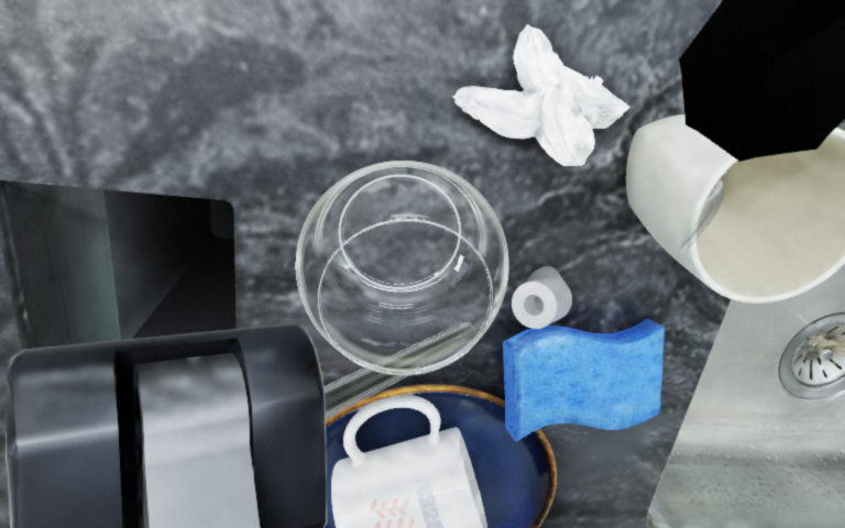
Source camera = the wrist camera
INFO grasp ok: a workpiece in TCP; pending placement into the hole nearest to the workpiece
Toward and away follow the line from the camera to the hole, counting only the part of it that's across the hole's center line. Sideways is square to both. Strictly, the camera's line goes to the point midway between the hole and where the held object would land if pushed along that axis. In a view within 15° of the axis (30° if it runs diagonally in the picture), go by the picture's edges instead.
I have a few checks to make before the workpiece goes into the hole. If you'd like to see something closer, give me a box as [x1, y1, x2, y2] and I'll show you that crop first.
[410, 240, 580, 410]
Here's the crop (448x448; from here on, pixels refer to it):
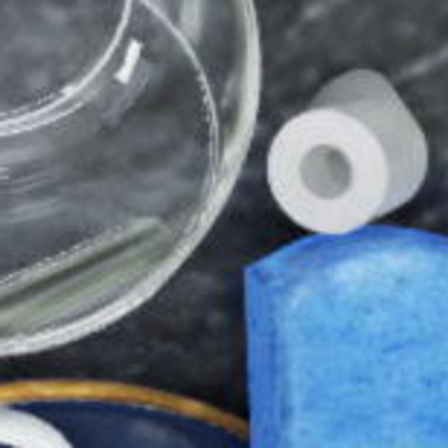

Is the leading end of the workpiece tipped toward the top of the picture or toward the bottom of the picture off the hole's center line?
up

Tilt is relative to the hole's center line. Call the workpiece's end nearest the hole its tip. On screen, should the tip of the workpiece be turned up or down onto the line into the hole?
down

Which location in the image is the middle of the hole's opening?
(326, 171)

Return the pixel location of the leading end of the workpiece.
(151, 242)

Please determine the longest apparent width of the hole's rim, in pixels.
57 px

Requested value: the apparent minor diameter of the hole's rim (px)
52 px

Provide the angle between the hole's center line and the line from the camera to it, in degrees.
22.7 degrees

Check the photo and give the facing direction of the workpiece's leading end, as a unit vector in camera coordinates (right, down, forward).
[0.52, -0.12, 0.85]

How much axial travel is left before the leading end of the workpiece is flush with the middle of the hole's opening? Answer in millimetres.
94 mm

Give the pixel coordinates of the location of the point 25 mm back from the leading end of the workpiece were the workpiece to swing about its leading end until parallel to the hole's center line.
(84, 269)

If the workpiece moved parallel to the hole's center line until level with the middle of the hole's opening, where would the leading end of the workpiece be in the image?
(331, 168)
